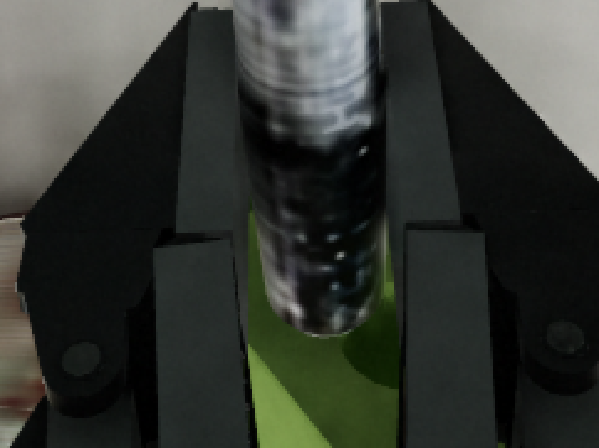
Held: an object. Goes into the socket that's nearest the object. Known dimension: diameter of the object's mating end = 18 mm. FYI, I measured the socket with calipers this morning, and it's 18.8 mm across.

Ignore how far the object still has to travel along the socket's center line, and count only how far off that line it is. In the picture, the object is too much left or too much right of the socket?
Too much left

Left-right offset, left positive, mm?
11.3 mm

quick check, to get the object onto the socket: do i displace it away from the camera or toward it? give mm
away from the camera, 4.2 mm

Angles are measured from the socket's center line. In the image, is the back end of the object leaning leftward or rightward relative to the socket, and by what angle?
Leftward, 8°

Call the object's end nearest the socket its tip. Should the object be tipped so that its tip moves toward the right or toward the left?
Its tip should move toward the left.

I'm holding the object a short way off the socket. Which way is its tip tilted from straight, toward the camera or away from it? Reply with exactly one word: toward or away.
away
